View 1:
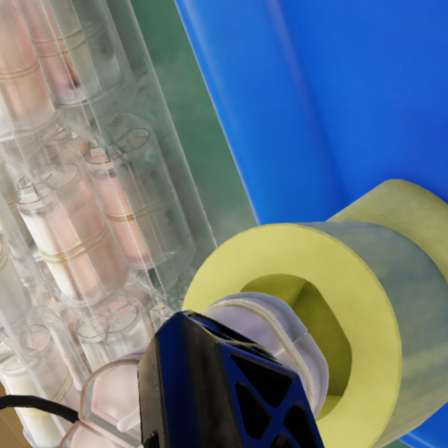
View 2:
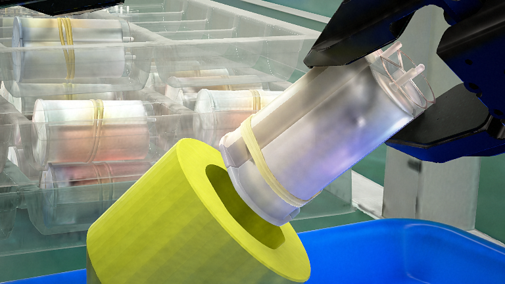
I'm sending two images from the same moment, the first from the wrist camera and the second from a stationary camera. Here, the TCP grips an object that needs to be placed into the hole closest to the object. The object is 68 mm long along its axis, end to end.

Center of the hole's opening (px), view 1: x=281, y=351
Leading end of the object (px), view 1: x=254, y=368
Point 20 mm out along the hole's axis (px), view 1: x=241, y=362
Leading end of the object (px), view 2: x=258, y=180
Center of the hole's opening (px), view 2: x=246, y=207
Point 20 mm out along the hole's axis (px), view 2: x=287, y=168
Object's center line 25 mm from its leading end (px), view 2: x=312, y=138
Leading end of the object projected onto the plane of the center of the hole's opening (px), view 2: x=237, y=199
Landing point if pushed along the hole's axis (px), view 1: x=273, y=363
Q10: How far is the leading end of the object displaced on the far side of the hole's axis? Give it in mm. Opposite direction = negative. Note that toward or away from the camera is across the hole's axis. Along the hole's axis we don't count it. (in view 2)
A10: -1.1
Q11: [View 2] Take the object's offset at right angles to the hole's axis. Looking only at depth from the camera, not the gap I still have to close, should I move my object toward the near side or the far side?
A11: Toward the far side.
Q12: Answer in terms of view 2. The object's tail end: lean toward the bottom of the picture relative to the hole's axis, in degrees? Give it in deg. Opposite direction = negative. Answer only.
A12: 4
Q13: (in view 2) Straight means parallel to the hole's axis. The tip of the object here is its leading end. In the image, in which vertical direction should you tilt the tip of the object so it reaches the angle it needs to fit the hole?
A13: Down
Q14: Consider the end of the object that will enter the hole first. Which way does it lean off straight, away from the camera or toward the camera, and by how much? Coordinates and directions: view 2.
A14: Away from the camera, 10°
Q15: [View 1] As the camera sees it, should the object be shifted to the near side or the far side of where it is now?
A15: the near side
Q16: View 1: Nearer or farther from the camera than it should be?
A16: farther
